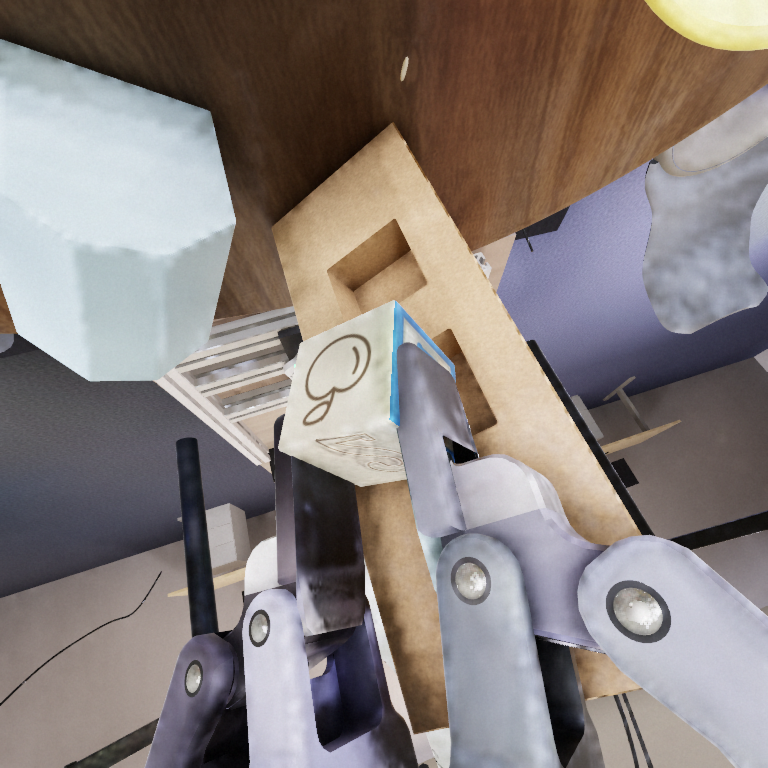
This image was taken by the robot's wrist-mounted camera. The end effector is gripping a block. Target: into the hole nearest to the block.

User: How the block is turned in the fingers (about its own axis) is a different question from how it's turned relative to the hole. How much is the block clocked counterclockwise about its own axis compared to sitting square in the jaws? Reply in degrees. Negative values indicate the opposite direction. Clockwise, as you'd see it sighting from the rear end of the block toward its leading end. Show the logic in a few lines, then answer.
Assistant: Across its leading end, its midline runs from (407, 480) to (408, 379)
Square in the fingers, that would run from (416, 477) to (401, 382)
So it's rolled about 10° clockwise
Answer: -10
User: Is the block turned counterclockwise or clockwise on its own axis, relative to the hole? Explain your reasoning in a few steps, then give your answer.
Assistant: Across its leading end, its midline runs from (407, 480) to (408, 379)
Matched to the hole, that would run from (421, 475) to (397, 384)
So it's rolled about 15° clockwise
Answer: Clockwise
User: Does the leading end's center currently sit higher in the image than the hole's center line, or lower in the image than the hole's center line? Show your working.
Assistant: Leading end at (408, 426), hole at (424, 398)
Gap along the axis ≈ 5.8 mm
Pushed straight in, it lands at (417, 429)
Its miss has a component of 30.5 px down in the image
Scale that way ≈ 3.53 px/mm
Offset = 30.5 / 3.53 = 8.6 mm
Answer: Lower
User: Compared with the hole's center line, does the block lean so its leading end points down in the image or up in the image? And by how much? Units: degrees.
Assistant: 10° down
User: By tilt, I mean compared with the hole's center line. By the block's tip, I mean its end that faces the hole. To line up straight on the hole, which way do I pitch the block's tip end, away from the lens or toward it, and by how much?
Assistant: Away from the lens, 12°
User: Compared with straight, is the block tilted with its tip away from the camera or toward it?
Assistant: It's tilted with its tip toward the camera.
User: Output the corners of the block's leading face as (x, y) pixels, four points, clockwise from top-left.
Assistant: (368, 393), (455, 364), (462, 471), (360, 488)
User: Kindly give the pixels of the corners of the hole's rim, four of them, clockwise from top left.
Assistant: (364, 379), (450, 327), (498, 423), (397, 472)
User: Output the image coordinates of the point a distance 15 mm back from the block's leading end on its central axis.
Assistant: (375, 402)
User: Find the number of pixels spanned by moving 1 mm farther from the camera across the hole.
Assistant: 3.1
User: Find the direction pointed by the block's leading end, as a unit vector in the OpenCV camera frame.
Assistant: [0.57, 0.46, 0.68]
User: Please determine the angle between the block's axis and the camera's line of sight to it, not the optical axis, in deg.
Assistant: 40
